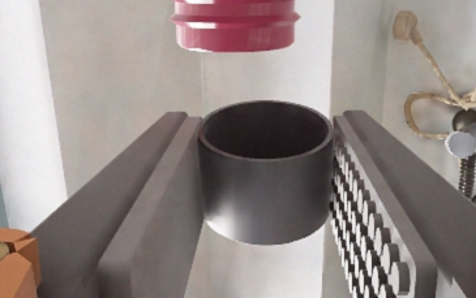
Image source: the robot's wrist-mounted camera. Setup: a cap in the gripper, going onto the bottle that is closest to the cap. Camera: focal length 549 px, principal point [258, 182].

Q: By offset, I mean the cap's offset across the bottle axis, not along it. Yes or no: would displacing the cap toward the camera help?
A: No
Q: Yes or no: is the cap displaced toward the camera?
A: Yes
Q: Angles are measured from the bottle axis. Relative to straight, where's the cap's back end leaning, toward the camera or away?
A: It's leaning away from the camera.
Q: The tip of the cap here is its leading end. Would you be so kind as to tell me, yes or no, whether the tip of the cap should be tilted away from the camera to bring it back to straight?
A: Yes
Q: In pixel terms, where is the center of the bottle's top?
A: [236, 44]
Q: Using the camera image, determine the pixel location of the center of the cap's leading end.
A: [265, 127]
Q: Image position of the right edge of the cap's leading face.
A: [335, 126]
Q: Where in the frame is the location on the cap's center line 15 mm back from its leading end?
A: [265, 194]
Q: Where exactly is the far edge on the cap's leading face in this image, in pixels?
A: [263, 99]
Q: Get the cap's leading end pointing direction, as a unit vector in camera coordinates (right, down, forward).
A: [0.00, -0.85, -0.53]
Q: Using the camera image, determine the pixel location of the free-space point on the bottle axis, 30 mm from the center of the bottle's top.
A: [239, 191]
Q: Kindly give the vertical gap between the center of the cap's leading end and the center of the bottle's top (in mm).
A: 14 mm
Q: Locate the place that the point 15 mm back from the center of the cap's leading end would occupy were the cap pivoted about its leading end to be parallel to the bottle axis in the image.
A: [265, 201]
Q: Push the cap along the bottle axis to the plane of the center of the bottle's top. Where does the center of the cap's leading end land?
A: [265, 49]
